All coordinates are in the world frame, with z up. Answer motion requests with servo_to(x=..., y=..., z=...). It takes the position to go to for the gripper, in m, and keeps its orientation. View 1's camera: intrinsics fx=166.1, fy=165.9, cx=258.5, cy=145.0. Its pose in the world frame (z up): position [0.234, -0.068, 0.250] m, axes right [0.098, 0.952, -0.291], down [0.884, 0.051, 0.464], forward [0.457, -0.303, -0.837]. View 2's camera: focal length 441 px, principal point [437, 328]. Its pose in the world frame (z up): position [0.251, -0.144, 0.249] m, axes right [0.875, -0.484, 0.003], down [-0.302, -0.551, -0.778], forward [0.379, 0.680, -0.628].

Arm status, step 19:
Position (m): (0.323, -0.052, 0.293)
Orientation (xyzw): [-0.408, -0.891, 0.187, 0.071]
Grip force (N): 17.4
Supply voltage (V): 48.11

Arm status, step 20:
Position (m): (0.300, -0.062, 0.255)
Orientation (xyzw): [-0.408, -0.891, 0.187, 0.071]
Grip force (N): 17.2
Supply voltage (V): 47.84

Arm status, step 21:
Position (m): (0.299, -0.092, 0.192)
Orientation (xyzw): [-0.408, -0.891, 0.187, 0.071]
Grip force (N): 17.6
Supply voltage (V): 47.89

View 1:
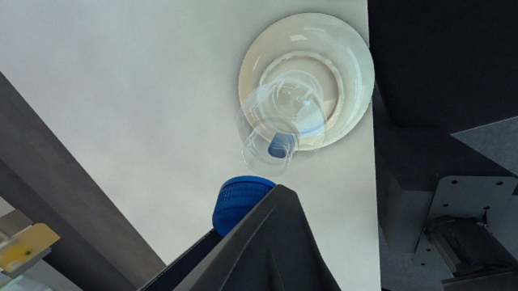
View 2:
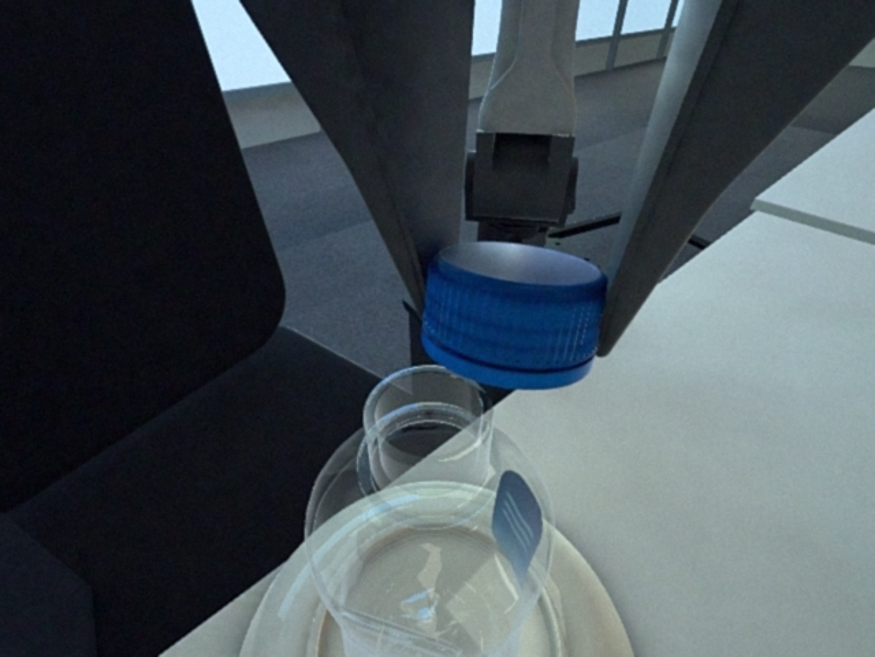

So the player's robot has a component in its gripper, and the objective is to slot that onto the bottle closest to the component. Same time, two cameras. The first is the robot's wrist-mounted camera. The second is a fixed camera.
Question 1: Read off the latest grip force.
17.6 N

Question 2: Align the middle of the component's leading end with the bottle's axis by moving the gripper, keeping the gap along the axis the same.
servo_to(x=0.285, y=-0.088, z=0.192)
